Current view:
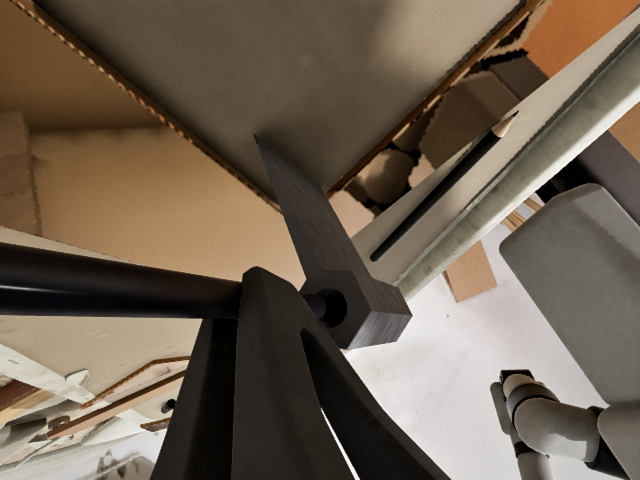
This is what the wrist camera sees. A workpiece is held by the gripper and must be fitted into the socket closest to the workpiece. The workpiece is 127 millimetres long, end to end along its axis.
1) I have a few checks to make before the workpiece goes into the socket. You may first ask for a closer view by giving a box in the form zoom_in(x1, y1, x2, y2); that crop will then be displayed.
zoom_in(260, 260, 360, 360)
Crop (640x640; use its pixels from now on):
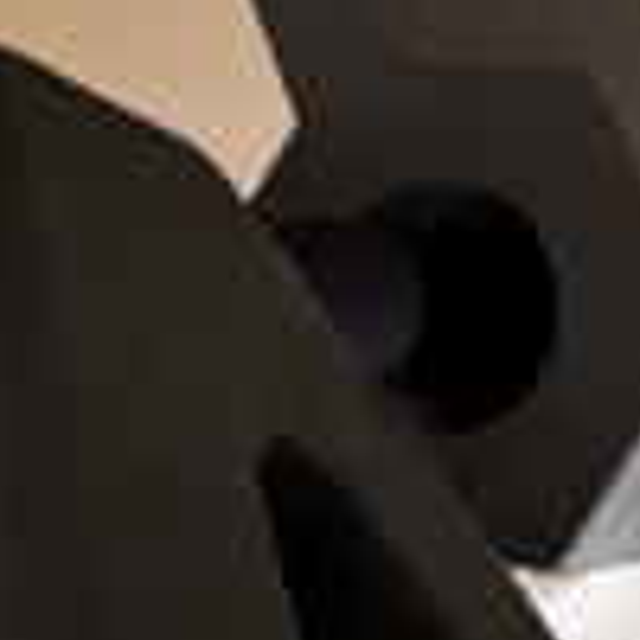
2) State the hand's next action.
Move the workpiece 2.9 mm towards the camera. Then slide it straight in.
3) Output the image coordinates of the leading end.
(359, 304)
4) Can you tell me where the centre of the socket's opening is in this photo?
(439, 306)
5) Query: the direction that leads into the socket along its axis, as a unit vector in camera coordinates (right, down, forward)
[0.41, 0.20, 0.89]
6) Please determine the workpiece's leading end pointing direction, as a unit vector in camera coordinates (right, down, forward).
[0.41, 0.20, 0.89]
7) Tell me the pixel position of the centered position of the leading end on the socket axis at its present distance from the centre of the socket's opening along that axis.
(419, 304)
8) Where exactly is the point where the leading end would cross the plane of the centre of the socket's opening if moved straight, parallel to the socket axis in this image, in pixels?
(380, 306)
